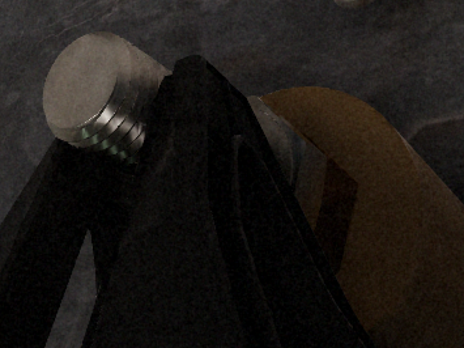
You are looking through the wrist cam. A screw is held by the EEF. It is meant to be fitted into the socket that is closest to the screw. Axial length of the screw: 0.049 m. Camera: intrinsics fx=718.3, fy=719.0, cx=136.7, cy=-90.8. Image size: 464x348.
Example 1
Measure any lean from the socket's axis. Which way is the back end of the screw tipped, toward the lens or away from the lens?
Toward the lens
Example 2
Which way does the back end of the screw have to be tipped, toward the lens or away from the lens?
Away from the lens
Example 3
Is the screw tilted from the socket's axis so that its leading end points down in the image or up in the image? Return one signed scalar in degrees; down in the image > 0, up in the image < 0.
-4
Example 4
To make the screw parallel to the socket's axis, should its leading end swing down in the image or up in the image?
down
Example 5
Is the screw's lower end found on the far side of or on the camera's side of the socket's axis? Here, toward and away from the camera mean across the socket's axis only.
camera's side
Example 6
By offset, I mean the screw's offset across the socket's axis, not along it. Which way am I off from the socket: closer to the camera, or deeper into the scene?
Closer to the camera.
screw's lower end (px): [260, 188]
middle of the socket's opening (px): [282, 211]
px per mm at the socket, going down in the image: 5.5
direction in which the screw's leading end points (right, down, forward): [0.60, 0.53, 0.60]
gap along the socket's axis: 12 mm
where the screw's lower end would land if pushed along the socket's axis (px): [294, 215]
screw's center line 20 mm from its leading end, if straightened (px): [198, 139]
